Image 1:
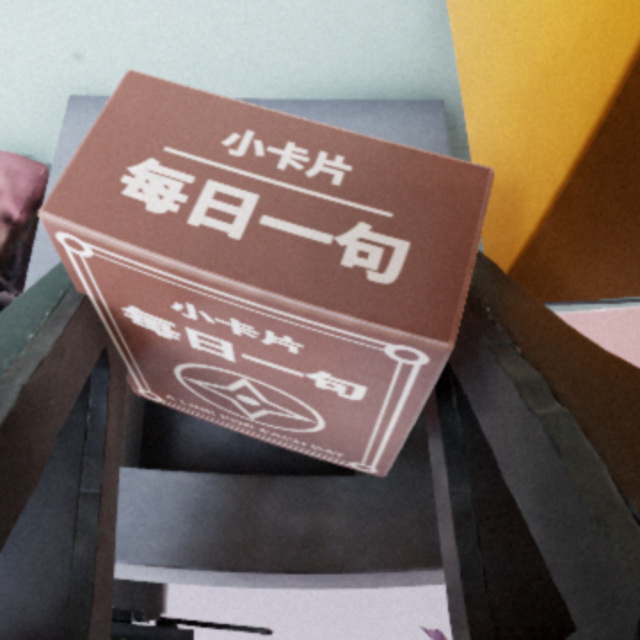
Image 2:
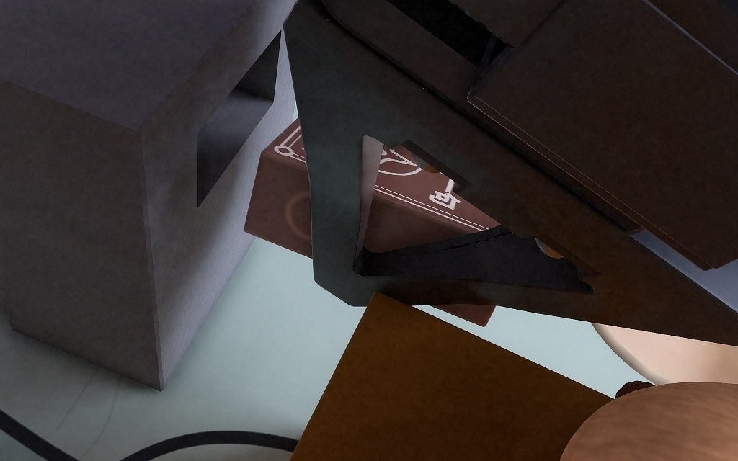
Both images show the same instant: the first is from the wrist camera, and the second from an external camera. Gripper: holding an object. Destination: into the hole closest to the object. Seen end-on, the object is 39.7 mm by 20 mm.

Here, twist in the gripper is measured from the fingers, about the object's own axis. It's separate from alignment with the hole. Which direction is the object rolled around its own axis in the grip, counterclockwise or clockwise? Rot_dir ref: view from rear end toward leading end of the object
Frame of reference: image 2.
clockwise

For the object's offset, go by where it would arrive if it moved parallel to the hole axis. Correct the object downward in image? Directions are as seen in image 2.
No

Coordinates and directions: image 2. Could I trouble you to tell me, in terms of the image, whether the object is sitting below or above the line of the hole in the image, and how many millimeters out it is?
Below, 5.4 mm

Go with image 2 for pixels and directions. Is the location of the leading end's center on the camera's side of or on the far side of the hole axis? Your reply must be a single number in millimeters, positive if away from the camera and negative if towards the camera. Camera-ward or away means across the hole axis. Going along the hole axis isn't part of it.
-5.0

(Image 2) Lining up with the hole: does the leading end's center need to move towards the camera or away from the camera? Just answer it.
away

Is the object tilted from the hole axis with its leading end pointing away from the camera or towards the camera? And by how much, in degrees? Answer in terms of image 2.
0°

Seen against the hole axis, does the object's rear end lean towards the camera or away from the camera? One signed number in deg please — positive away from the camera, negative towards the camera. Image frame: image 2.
0

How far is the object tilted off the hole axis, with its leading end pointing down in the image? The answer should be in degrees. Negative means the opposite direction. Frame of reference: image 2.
0

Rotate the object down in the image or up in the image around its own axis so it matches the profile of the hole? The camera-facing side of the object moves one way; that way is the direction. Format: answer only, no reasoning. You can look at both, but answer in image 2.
down
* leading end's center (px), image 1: (278, 381)
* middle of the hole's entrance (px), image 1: (236, 408)
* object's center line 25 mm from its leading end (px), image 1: (274, 319)
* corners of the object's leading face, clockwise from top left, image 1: (184, 288), (420, 361), (385, 479), (133, 394)
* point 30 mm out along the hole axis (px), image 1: (221, 346)
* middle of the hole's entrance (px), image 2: (240, 115)
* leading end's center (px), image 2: (284, 157)
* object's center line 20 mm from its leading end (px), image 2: (365, 189)
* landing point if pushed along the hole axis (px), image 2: (226, 135)
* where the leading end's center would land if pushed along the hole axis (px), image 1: (280, 408)
